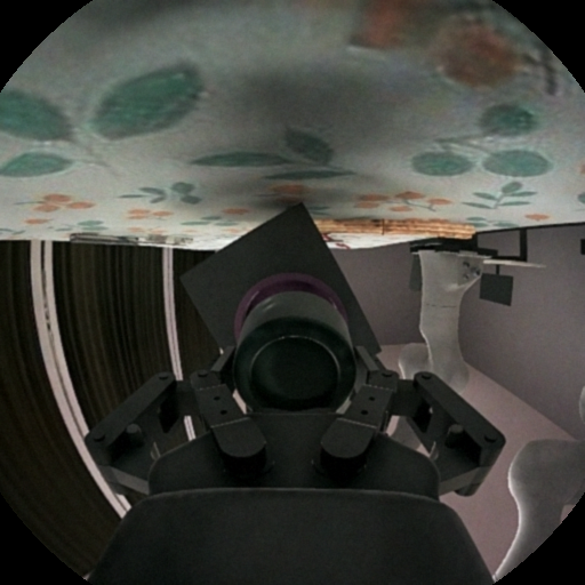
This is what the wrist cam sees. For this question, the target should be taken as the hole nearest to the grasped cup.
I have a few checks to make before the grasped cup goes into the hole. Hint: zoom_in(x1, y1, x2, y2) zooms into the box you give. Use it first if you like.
zoom_in(220, 260, 390, 430)
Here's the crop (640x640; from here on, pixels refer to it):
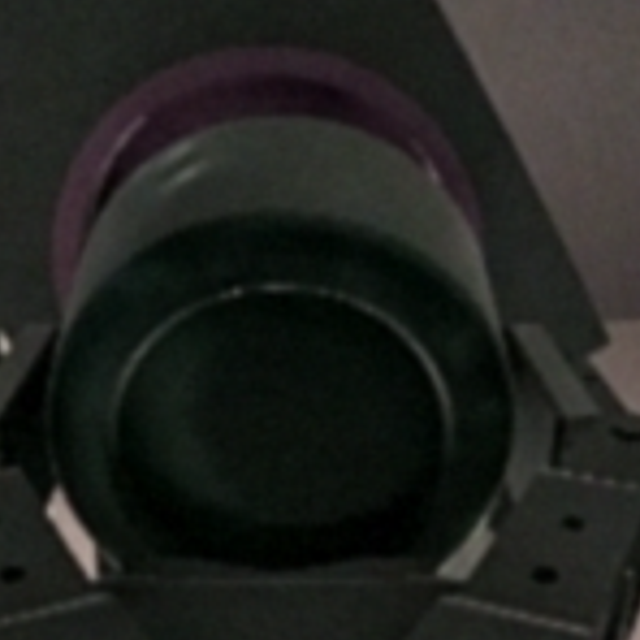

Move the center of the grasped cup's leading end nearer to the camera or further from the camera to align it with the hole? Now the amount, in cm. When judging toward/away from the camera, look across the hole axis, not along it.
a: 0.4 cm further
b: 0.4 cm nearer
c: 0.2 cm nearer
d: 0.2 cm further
b

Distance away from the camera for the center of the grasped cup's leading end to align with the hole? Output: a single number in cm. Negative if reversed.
-0.4

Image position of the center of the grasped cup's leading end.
(281, 324)

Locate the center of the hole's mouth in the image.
(266, 265)

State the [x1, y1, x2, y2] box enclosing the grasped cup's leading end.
[74, 116, 487, 502]

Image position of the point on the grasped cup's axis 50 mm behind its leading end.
(280, 453)

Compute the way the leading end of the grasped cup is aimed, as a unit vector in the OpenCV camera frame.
[0.01, -0.14, 0.99]

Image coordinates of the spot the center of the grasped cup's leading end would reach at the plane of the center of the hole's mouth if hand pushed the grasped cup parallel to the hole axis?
(282, 286)

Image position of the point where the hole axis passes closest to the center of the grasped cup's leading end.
(263, 300)
